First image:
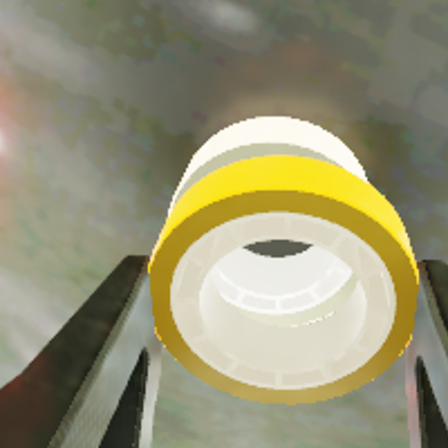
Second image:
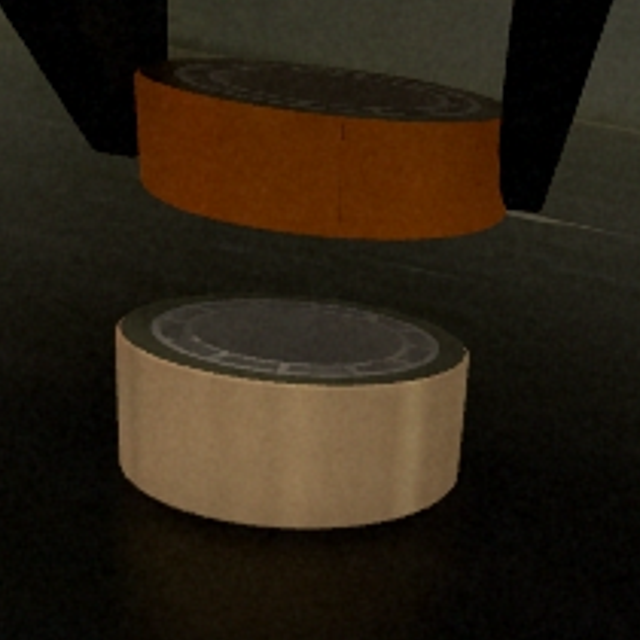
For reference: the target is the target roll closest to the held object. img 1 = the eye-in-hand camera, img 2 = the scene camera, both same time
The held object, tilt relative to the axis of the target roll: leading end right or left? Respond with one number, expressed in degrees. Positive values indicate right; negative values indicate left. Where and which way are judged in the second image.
2
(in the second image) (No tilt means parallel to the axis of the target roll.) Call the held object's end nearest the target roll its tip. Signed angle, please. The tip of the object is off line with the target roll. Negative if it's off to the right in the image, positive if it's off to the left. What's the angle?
-2°
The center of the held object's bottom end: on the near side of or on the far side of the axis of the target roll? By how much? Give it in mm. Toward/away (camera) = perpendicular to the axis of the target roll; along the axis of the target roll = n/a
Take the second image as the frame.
far side, 3 mm
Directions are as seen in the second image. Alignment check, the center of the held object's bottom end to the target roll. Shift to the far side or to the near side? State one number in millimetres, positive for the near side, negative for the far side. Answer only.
3
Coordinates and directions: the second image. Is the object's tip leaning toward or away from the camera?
It's leaning away from the camera.
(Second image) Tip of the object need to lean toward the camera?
Yes
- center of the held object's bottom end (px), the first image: (284, 268)
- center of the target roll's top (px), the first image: (273, 240)
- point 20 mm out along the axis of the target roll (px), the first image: (269, 291)
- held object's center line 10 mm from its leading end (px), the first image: (282, 301)
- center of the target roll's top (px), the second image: (300, 334)
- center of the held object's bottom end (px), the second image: (331, 194)
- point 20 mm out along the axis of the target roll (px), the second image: (306, 169)
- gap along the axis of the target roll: 17 mm
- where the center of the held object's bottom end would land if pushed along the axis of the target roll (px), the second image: (325, 331)
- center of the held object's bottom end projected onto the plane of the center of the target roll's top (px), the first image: (285, 227)
